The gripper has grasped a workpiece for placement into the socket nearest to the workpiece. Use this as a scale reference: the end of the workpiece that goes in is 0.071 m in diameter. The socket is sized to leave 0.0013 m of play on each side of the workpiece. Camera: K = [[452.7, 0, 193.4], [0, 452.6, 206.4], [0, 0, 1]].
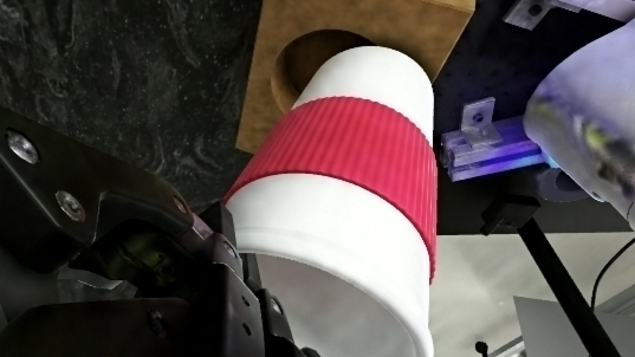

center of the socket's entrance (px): [330, 88]
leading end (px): [367, 101]
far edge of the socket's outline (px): [314, 134]
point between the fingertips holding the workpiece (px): [215, 237]
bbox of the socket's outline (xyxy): [271, 29, 396, 137]
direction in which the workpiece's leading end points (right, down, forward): [0.42, -0.66, 0.63]
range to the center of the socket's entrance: 29.2 cm
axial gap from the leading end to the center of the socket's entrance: 7.7 mm
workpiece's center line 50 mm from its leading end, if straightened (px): [349, 156]
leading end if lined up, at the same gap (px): [327, 95]
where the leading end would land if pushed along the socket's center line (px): [369, 94]
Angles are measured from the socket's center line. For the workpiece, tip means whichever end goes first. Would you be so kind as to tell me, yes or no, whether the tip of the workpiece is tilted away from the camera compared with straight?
Yes
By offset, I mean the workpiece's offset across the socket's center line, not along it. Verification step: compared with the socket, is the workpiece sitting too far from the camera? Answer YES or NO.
NO
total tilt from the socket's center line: 3 degrees
